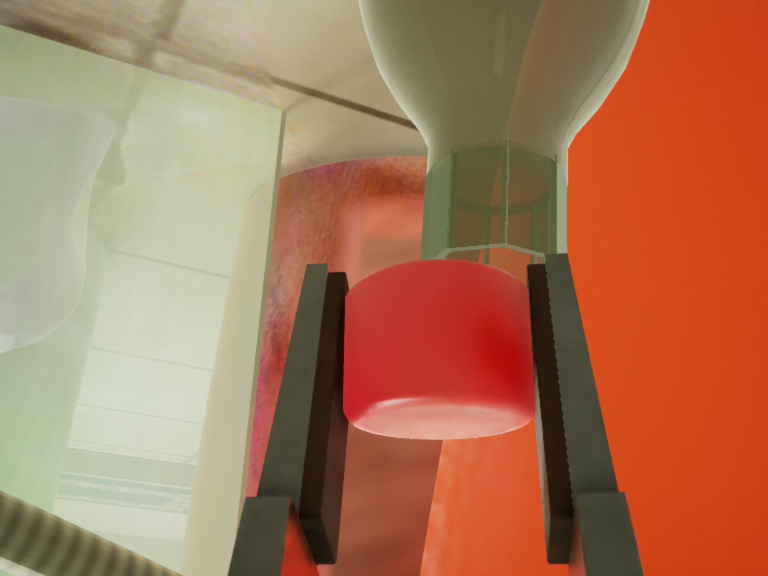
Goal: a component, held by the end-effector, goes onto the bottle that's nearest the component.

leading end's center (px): (437, 291)
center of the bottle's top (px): (493, 274)
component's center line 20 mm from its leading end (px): (439, 406)
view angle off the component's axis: 69 deg
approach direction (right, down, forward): [0.07, -0.93, 0.37]
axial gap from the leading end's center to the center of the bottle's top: 6 mm
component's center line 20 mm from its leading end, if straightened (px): (431, 405)
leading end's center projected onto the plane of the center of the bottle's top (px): (439, 260)
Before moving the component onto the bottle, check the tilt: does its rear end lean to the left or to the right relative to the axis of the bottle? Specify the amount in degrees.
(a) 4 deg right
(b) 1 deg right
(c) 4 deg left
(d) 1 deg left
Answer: a
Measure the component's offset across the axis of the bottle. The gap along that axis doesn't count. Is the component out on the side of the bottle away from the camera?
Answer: No
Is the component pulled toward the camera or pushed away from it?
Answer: pulled
